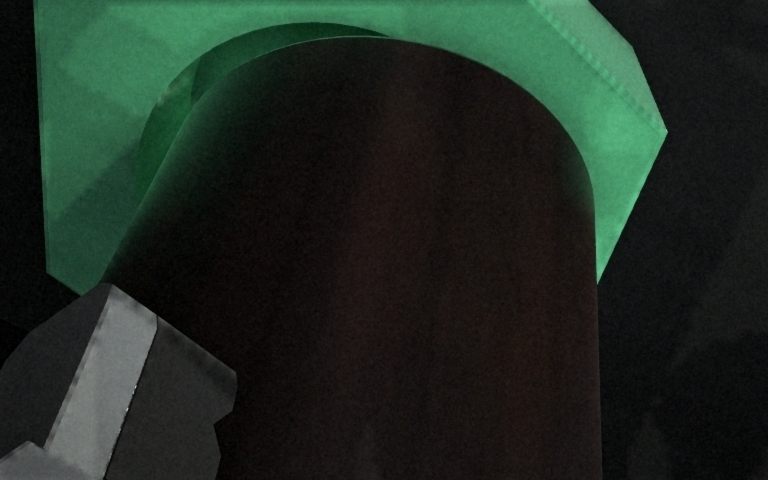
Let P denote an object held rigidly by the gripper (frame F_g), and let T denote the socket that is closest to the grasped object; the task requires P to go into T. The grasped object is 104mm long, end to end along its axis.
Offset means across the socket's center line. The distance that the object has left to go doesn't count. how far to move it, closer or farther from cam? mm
farther, 12.2 mm
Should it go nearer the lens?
No
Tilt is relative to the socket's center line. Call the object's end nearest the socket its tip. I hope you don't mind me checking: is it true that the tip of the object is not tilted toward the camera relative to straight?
No
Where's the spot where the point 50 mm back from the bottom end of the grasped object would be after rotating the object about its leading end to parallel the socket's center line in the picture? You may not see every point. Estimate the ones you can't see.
(333, 396)
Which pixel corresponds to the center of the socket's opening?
(321, 211)
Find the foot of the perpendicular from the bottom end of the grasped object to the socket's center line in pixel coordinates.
(309, 247)
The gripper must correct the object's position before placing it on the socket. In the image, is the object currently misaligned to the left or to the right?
To the right
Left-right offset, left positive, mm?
-11.1 mm
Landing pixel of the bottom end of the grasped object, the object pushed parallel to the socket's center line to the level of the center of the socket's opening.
(384, 180)
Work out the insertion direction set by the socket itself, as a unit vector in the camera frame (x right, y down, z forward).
[0.12, -0.55, 0.83]
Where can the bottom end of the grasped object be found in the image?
(376, 215)
